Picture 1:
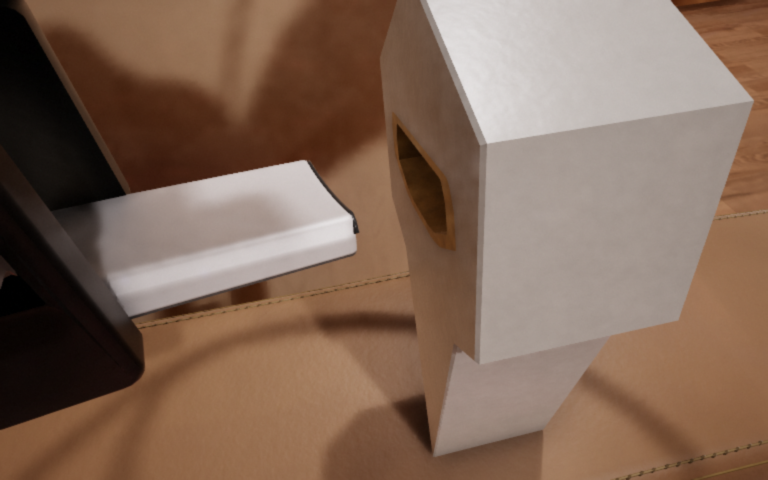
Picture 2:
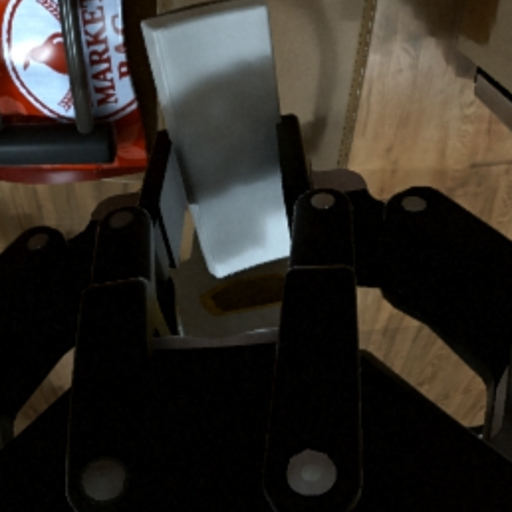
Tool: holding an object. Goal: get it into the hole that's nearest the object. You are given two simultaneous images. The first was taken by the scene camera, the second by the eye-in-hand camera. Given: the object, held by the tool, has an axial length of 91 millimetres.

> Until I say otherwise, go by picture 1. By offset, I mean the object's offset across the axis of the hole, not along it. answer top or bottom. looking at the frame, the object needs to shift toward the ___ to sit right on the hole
top
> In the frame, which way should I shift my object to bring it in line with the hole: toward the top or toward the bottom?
top
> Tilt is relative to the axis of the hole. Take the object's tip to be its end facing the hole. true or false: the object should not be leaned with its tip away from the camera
true
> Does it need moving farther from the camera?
Yes.
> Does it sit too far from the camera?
No.
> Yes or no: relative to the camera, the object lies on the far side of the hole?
No
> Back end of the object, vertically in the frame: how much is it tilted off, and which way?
4°, down
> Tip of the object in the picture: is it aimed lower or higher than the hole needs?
higher
